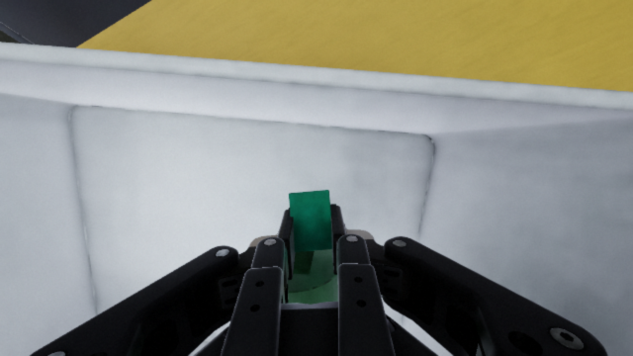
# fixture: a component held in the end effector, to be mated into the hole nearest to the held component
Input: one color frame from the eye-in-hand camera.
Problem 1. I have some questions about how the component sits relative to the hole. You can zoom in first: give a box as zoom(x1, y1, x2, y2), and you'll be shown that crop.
zoom(240, 170, 390, 320)
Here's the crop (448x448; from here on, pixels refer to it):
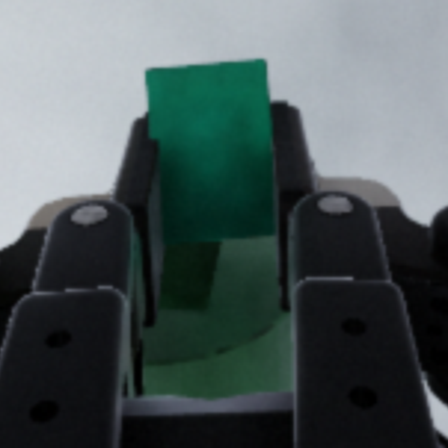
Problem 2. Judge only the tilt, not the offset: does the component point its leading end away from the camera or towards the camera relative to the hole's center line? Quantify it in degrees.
17 degrees towards
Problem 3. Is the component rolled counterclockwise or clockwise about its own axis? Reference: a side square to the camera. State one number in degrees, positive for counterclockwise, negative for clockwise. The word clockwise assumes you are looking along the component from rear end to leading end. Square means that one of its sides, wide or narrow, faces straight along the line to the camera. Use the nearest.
-2
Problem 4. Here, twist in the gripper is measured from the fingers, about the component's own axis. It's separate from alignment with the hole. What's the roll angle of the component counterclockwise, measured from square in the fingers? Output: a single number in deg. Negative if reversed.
-1
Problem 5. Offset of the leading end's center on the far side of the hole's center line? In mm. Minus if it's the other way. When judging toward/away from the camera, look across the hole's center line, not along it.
-5
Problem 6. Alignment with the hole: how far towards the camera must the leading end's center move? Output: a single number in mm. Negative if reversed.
-5
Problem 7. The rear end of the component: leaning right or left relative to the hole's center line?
left
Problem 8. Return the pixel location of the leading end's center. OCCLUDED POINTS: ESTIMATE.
(222, 223)
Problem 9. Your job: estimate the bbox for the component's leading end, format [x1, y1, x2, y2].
[157, 204, 282, 246]
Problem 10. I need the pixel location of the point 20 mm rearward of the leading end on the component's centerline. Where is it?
(213, 125)
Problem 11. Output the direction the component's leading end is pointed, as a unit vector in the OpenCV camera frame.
[0.09, 0.99, -0.07]
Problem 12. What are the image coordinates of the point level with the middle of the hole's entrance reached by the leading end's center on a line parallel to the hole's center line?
(222, 272)
